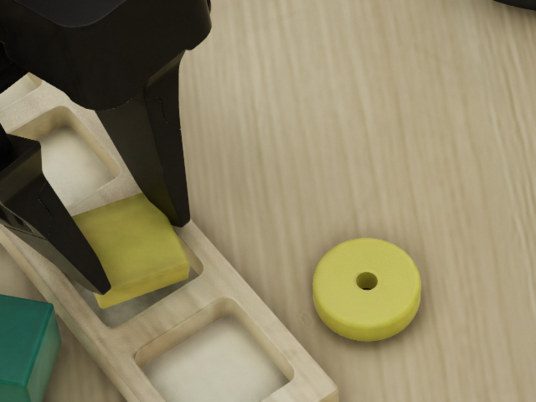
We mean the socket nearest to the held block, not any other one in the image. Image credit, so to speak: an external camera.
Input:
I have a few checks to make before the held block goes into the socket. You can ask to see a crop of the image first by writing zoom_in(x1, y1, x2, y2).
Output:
zoom_in(0, 120, 250, 370)
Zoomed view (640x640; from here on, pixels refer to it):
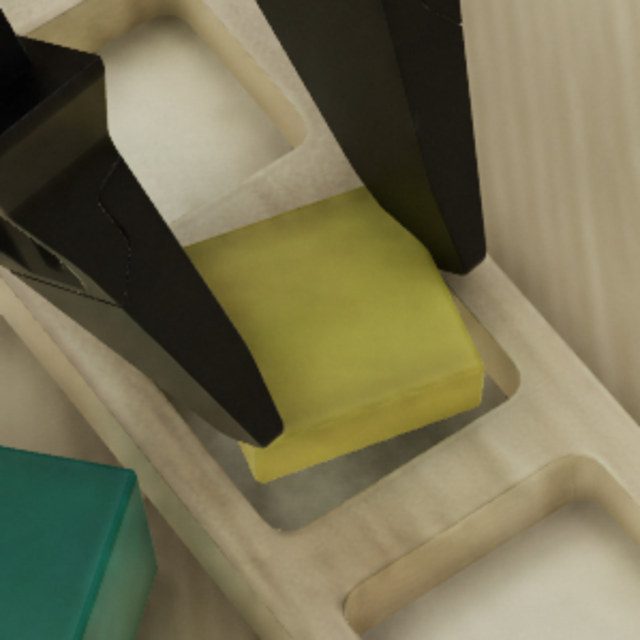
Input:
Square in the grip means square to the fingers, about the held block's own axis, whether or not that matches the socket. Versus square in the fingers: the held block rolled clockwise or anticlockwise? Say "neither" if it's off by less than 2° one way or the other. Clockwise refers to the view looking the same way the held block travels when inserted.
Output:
clockwise
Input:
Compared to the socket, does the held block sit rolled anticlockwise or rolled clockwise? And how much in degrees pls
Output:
clockwise, 12°
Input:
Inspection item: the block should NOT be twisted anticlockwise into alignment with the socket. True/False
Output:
False
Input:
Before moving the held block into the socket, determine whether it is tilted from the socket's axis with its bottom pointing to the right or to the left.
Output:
left
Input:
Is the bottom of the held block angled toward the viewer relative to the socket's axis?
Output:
no
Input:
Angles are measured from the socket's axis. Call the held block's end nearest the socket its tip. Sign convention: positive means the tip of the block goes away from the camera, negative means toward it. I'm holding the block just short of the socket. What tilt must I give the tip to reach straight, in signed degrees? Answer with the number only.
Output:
-6
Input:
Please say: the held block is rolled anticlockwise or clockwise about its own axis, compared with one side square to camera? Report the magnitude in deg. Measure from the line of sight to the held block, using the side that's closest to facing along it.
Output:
anticlockwise, 25°
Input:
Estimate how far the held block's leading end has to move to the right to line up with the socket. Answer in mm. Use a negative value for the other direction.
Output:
0
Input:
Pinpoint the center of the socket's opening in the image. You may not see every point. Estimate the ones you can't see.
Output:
(324, 360)
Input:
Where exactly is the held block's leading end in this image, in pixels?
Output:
(325, 348)
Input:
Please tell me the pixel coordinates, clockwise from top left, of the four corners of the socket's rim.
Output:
(116, 337), (365, 188), (533, 383), (280, 541)
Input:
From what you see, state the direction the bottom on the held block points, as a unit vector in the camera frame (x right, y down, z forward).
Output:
[-0.09, 0.51, 0.86]
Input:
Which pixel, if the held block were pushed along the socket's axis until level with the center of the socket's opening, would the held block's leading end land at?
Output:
(327, 363)
